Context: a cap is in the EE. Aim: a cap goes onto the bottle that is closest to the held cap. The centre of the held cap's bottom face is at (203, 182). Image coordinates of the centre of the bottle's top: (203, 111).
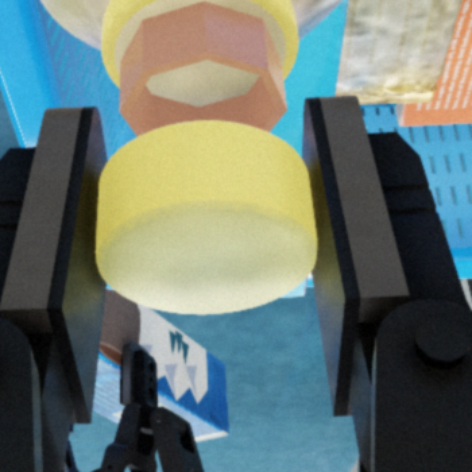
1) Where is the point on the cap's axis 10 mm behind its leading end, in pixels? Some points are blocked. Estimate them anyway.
(206, 243)
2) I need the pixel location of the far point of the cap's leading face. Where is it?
(206, 237)
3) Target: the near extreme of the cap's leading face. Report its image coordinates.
(200, 115)
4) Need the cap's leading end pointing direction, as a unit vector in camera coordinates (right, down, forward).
[-0.04, -0.81, 0.59]
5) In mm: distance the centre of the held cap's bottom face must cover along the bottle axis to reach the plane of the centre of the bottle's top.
10.0 mm
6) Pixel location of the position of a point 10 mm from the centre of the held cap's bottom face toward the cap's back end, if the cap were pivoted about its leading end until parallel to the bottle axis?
(206, 243)
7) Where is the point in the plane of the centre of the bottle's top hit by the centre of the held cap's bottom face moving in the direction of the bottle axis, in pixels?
(200, 126)
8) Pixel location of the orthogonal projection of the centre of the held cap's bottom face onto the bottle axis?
(206, 167)
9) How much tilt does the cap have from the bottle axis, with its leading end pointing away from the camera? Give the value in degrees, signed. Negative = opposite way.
0
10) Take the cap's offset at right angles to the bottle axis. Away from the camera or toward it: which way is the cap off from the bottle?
away
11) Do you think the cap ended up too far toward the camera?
No
